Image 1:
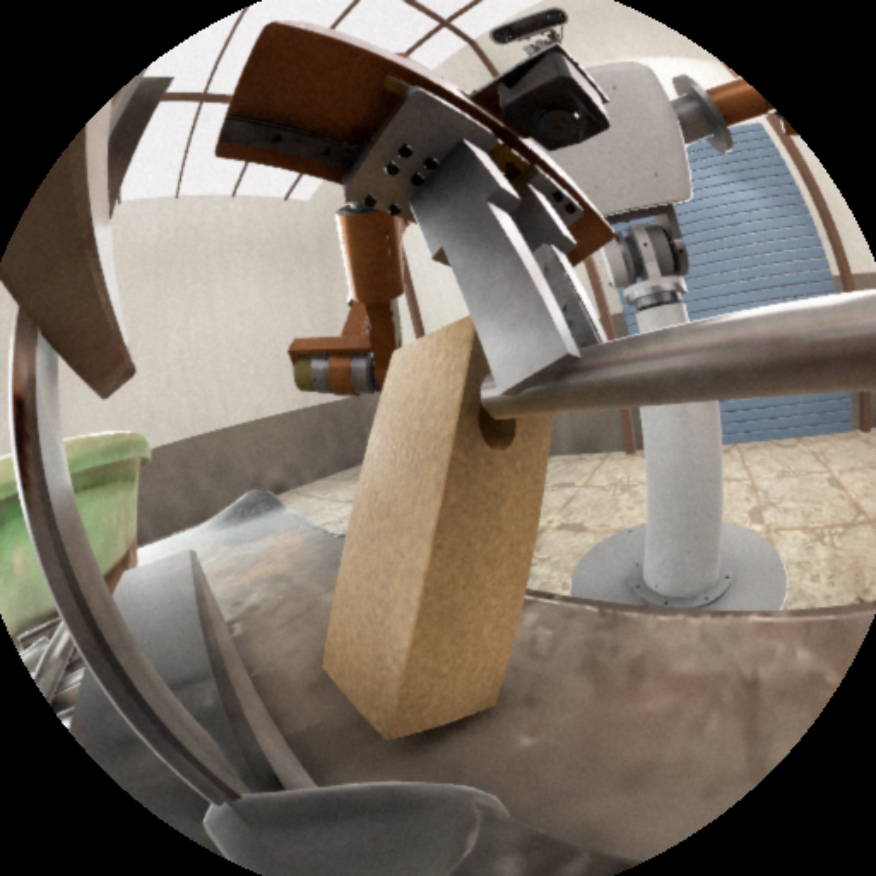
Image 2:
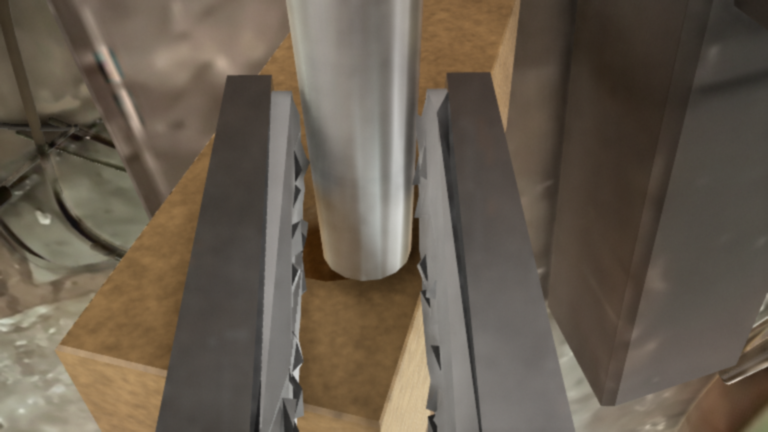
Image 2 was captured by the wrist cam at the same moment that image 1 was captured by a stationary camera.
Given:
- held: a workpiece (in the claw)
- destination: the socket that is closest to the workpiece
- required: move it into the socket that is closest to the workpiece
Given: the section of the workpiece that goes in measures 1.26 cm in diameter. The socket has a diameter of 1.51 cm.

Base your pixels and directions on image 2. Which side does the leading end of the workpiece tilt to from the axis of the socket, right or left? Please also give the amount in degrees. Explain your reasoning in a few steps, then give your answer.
Leading end at (367, 255)
30 mm back along its center line: (356, 48)
If it were straight, that would be at (354, 48)
The difference has a component of 3.0 px right
At about 10.05 px/mm, that's 3.0 / 10.05 = 0.3 mm
Its tail end leans asin(0.3 / 30) = 1° that way, so its leading end points left
Final answer: 1 deg left
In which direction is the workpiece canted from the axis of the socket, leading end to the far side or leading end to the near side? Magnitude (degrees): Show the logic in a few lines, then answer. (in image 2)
If it were straight, the workpiece would be seen about 43° from end-on
It's seen about 43° from end-on
Its tail end leans 43 - 43 = 0°
Final answer: 0 deg
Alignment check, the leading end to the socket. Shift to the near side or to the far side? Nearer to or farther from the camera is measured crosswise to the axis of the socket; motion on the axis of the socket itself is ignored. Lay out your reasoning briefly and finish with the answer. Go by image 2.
Image 2: leading end at (367, 255), socket at (333, 238)
Image 1: leading end at (492, 397), socket at (498, 421)
Let g be the gap along the axis, d the offset away from image 2's camera, and s the offset to the right in image 2
s ≈ 4.2 mm
In image 2 it looks -2.6 mm out along the axis: 0.71 g + 0.71 d - 0.02 s = -2.6
In image 1 it looks -5.9 mm across the axis (down is positive): 1.0 d - 0.06 s = -5.9
Solving: g = 2.1 mm, d = -5.6 mm
Final answer: Far side
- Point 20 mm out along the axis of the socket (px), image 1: (568, 412)
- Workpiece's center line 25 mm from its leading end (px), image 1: (587, 379)
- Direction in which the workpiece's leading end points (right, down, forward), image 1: [-0.64, 0.06, 0.77]
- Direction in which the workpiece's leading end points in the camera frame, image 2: [0.02, 0.73, 0.69]
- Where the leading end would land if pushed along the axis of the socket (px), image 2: (368, 266)
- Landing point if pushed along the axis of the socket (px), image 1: (485, 398)
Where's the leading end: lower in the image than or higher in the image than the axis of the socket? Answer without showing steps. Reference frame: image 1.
Higher
